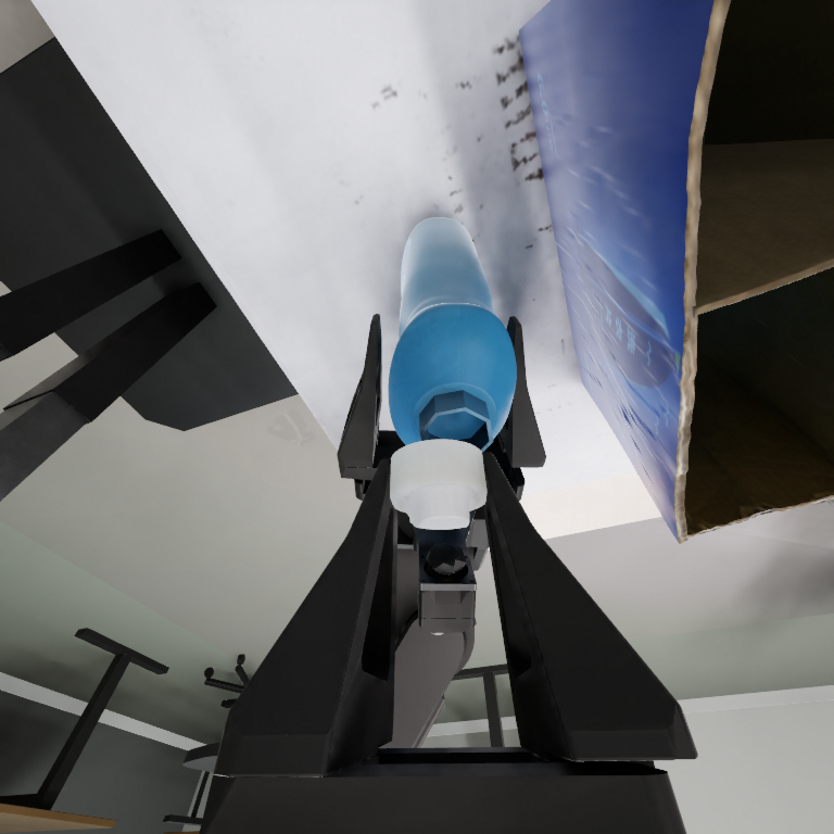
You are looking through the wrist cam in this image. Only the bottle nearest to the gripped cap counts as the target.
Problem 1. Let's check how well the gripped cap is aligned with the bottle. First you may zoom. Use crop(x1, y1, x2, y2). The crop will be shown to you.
crop(350, 400, 580, 630)
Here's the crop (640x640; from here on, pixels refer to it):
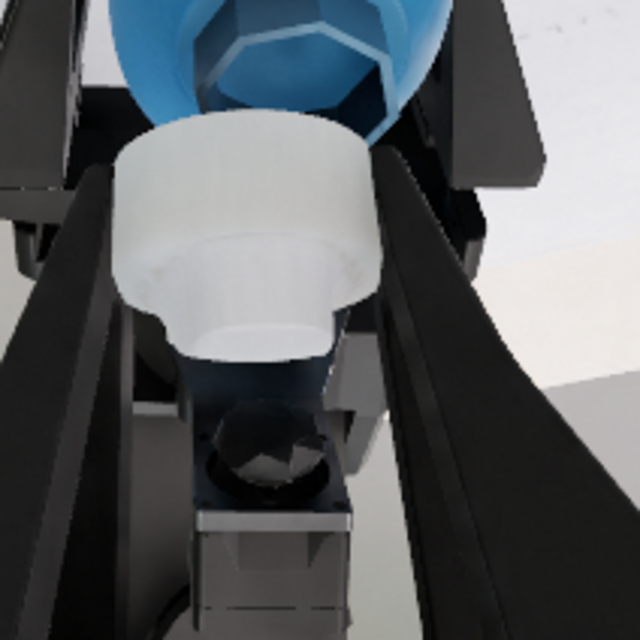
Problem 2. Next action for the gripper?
Swing the gripped cap's back end 20° nearer to the camera, pivoting on its leading end. Shift the gripped cap 7.5 mm to the right and 2.2 mm nearer to the camera. Then guide it straight on.
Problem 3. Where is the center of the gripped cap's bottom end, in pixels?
(242, 170)
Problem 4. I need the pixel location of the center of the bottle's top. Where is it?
(297, 104)
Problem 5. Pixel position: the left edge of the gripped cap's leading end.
(114, 179)
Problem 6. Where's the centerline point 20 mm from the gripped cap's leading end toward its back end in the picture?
(251, 333)
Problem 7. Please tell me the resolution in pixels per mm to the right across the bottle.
7.9
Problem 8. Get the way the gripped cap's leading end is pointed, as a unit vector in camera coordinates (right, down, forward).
[-0.02, -0.85, 0.52]
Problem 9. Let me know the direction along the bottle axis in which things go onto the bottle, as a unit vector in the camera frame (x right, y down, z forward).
[0.00, -0.62, 0.79]
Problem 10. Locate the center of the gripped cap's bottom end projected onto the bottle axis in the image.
(303, 153)
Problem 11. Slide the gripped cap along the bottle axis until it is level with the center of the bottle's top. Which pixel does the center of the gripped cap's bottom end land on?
(240, 122)
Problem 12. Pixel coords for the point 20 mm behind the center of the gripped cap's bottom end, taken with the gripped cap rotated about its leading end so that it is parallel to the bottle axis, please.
(249, 303)
